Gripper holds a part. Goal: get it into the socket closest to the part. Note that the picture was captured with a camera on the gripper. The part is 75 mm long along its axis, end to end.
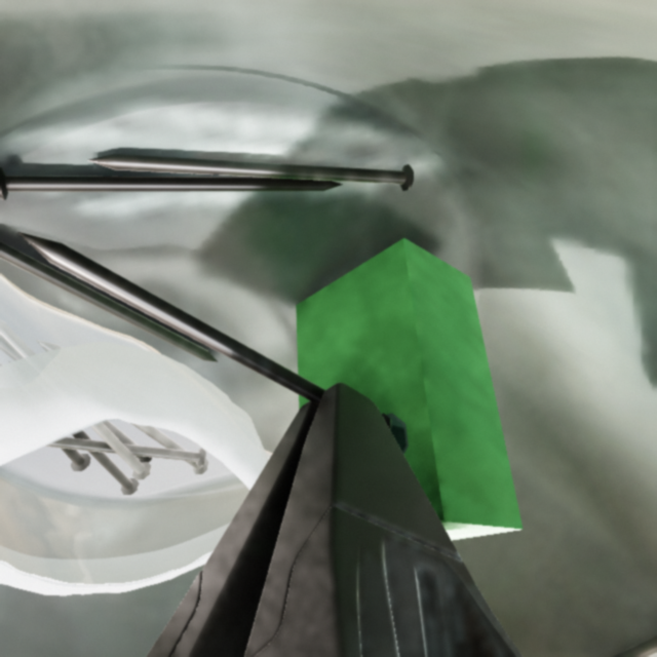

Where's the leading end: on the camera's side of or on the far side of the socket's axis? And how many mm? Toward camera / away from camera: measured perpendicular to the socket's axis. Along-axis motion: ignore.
4.1 mm to the camera's side
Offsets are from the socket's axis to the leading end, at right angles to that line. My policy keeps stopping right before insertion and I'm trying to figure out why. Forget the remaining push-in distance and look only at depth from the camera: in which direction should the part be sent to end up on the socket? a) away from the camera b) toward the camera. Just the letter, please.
a
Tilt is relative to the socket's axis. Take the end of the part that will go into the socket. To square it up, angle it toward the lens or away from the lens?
Away from the lens
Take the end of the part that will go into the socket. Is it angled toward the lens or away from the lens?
Toward the lens
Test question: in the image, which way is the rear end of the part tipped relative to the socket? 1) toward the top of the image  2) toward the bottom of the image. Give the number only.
1
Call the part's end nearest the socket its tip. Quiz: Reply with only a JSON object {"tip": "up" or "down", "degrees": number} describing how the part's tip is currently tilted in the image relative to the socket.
{"tip": "down", "degrees": 11}
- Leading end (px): [381, 429]
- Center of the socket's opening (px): [386, 441]
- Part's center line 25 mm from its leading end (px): [291, 380]
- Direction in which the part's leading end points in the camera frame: [0.72, 0.46, 0.52]
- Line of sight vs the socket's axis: 42 deg
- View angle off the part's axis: 48 deg
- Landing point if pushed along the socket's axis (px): [402, 434]
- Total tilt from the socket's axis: 12 deg
